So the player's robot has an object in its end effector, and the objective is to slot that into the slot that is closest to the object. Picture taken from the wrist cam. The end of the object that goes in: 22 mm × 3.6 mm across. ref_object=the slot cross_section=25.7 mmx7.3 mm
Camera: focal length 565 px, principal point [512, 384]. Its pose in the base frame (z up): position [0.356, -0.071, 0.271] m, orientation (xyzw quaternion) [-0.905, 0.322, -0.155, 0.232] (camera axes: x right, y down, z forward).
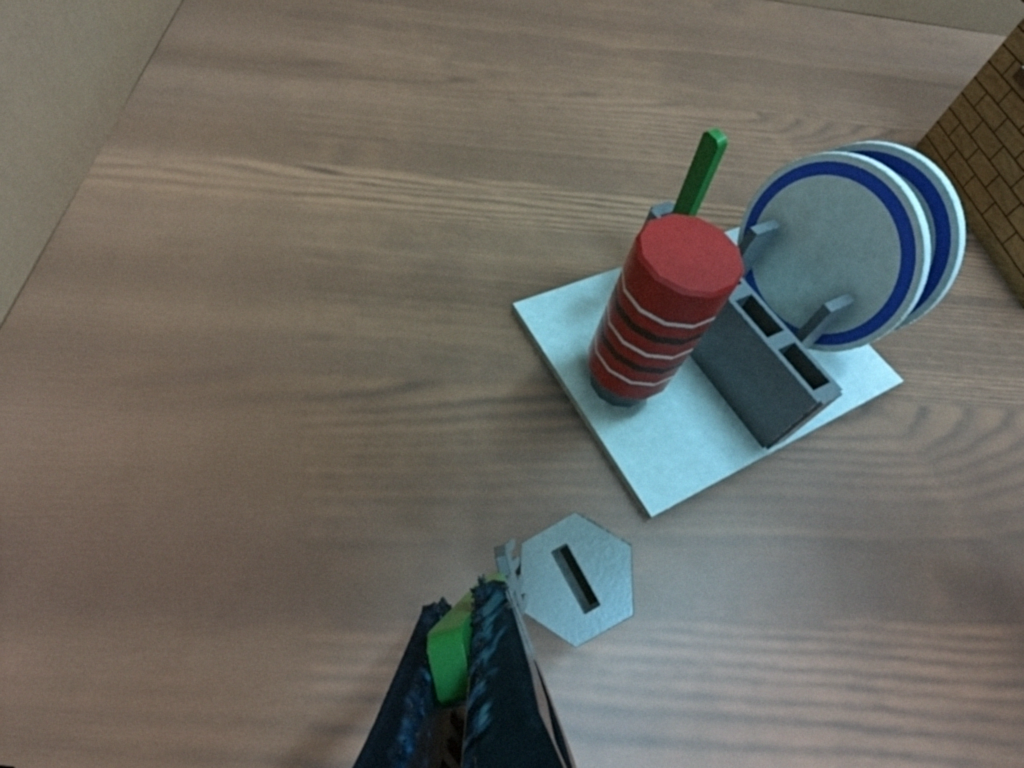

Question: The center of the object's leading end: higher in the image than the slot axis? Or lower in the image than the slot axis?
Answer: Higher
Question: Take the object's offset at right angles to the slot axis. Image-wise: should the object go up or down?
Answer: Down
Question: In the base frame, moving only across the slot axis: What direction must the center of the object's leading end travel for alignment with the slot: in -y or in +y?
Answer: -y
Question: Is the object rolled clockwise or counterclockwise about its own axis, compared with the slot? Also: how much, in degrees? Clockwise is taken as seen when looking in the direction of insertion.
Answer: Clockwise, 15°
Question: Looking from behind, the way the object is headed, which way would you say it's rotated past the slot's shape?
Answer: Clockwise.
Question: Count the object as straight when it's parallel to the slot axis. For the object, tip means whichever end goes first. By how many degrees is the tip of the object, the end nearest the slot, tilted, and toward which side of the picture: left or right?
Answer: 6° to the left
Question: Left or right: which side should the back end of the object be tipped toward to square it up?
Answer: Left
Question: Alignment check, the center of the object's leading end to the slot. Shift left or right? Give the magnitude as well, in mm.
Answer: Right, 18 mm
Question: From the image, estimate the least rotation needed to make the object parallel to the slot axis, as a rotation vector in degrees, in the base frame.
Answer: [-6, -2, -3]
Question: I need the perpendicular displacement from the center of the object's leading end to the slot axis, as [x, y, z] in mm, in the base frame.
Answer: [9.7, -15.7, 4.7]
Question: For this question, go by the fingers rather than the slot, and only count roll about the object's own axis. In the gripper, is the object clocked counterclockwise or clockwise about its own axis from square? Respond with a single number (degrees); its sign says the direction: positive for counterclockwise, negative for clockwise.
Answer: -1
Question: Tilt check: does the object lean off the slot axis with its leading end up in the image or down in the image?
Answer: Up
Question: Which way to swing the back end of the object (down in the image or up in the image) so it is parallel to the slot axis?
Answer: Up
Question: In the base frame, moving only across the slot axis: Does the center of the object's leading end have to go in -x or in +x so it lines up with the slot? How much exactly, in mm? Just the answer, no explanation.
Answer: +x, 10 mm
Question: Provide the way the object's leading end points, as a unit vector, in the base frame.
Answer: [0.40, 0.12, -0.91]
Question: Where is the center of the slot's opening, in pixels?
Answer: [575, 578]
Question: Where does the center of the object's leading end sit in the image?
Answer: [517, 568]
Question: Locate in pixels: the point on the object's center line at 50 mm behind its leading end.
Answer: [499, 594]
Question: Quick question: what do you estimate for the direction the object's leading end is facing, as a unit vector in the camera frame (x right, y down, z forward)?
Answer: [0.10, 0.18, 0.98]
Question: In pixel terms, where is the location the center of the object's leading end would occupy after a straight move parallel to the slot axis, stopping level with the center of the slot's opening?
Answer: [527, 565]
